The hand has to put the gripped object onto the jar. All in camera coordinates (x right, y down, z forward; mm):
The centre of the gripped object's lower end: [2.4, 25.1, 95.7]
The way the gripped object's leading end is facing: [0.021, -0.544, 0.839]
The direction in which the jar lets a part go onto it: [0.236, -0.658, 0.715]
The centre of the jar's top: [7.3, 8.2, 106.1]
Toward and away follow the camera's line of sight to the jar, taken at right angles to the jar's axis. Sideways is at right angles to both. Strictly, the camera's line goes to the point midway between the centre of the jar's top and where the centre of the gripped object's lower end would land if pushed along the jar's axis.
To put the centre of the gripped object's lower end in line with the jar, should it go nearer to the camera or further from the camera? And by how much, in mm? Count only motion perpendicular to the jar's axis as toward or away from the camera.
nearer, 5.4 mm
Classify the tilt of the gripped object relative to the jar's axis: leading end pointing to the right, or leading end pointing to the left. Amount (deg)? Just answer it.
left, 10.9 deg
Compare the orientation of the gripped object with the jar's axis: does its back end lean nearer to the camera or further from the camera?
nearer
